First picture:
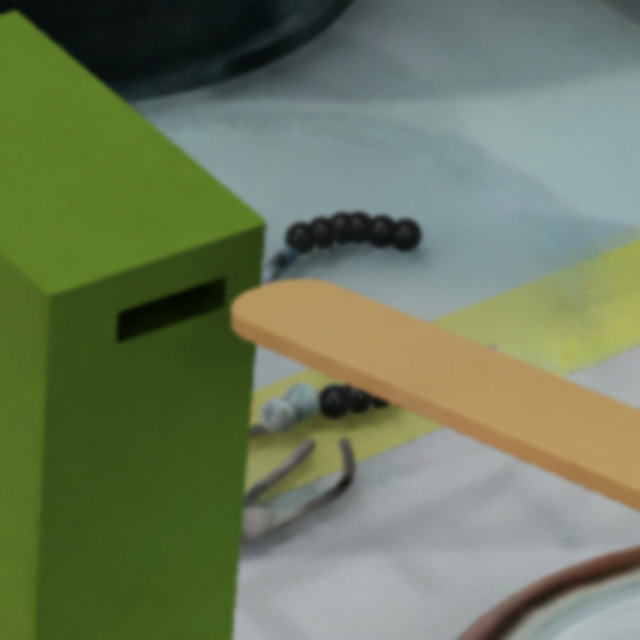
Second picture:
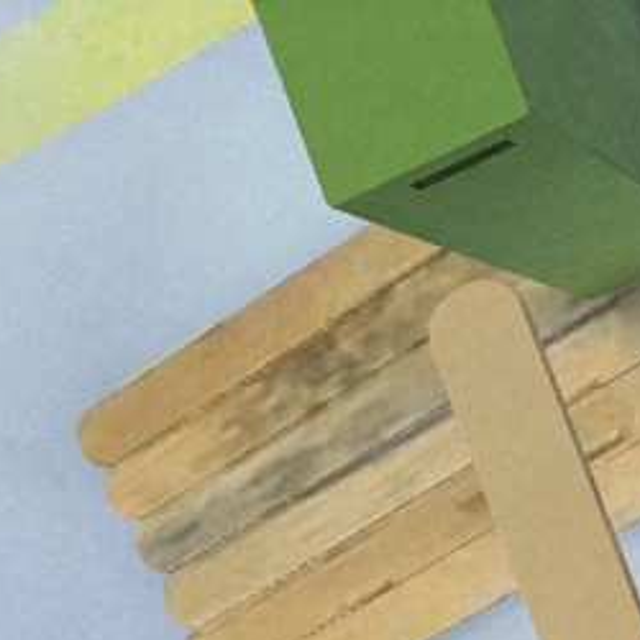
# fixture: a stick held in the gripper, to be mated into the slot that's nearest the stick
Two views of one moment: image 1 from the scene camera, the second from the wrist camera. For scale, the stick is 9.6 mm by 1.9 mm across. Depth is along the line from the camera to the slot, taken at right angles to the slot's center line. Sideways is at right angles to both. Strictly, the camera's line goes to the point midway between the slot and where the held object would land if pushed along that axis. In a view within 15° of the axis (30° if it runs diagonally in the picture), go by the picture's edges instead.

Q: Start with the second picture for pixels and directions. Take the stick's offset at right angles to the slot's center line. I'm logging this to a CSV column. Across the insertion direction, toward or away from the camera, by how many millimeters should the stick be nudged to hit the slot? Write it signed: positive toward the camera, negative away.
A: -9
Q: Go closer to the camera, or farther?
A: Farther.
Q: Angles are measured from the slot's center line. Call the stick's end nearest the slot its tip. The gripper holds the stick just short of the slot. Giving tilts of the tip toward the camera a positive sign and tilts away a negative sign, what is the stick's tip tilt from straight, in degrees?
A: -13.8°
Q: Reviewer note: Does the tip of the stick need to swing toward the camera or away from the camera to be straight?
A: The tip needs to swing 13.8° toward the camera.
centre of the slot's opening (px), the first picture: [171, 309]
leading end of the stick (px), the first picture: [257, 297]
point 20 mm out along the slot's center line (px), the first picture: [308, 430]
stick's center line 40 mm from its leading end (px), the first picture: [595, 441]
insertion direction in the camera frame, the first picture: [-0.49, -0.55, 0.68]
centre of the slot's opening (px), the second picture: [463, 164]
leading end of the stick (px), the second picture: [465, 288]
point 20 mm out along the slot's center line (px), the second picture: [534, 355]
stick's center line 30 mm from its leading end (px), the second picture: [573, 579]
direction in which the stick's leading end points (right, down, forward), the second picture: [-0.34, -0.90, 0.28]
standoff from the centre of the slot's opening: 14 mm
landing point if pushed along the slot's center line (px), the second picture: [414, 152]
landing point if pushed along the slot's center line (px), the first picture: [164, 217]
